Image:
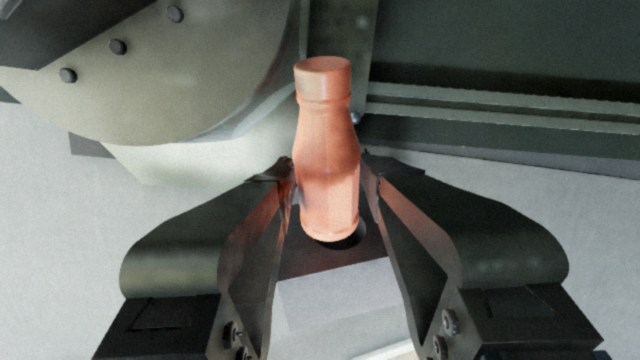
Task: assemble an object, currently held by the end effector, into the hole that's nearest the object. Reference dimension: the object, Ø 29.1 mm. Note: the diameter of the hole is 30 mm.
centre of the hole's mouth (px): x=338, y=227
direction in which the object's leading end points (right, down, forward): [0.06, 0.78, 0.62]
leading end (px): x=329, y=220
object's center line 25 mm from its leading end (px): x=327, y=181
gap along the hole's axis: 11.3 mm
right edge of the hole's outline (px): x=366, y=226
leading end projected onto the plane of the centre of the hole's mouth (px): x=330, y=235
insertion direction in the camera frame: [0.06, 0.79, 0.62]

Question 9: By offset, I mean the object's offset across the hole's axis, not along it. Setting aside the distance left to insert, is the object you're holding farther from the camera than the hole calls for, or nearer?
Nearer
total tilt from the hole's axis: 0 degrees
